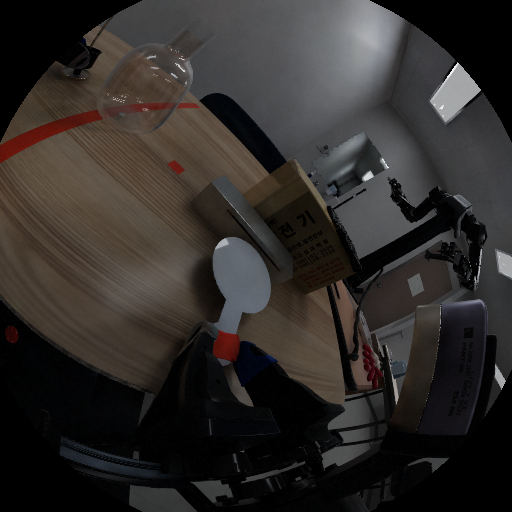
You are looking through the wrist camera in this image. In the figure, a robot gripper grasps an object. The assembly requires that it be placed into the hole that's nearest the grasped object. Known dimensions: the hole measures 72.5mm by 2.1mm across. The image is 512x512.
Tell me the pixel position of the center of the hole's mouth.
[255, 242]
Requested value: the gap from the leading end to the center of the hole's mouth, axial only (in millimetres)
6
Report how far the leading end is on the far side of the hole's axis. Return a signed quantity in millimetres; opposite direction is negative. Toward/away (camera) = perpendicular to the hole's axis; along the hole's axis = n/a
3
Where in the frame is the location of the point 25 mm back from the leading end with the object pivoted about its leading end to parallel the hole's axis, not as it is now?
[248, 262]
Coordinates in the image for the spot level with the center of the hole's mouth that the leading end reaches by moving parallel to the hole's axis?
[254, 244]
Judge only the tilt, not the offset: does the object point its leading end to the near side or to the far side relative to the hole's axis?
Near side
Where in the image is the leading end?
[253, 248]
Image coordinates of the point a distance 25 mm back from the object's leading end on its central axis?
[247, 265]
